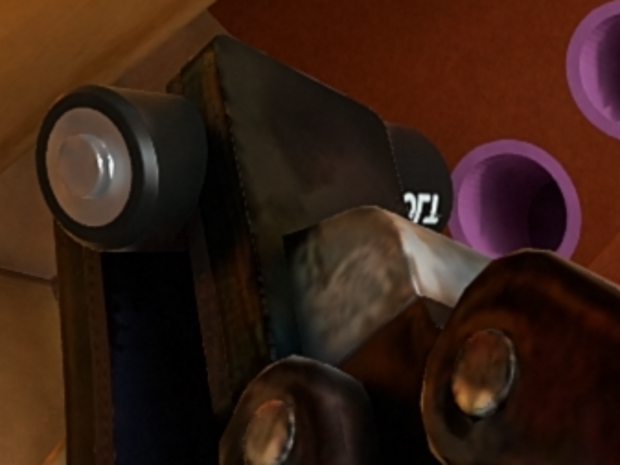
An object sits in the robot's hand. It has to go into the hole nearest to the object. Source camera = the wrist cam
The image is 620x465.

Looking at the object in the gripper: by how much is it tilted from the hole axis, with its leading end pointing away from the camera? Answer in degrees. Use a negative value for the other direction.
-1.3

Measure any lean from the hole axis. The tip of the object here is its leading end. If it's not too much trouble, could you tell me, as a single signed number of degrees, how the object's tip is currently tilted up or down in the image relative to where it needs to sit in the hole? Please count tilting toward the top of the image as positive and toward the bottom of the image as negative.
+6.5°

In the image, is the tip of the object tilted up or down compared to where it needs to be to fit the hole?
up

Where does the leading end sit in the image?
(405, 185)

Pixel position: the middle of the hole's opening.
(511, 211)

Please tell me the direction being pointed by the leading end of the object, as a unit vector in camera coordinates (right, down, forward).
[0.57, 0.05, 0.82]

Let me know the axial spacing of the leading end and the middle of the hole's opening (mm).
26 mm

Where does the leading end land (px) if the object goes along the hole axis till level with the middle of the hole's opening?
(509, 212)

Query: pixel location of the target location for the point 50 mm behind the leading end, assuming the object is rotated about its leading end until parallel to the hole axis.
(95, 105)
